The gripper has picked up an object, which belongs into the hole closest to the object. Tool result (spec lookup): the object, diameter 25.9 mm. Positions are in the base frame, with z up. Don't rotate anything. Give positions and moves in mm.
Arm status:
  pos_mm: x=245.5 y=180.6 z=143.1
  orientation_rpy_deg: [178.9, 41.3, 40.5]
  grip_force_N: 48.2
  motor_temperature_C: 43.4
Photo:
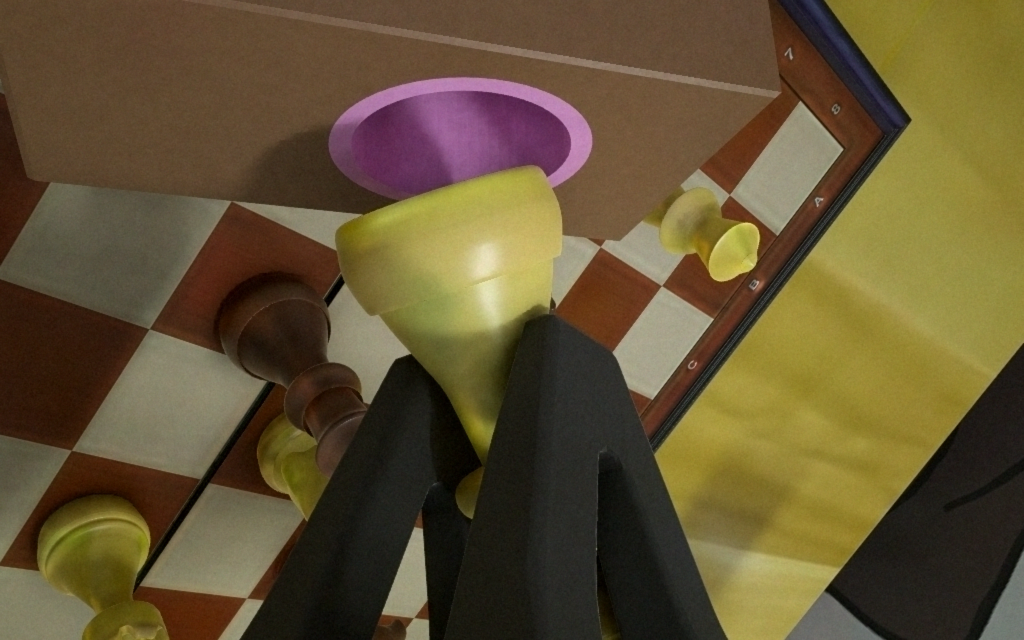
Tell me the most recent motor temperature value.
43.4 C
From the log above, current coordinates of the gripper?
x=245.5 y=180.6 z=143.1
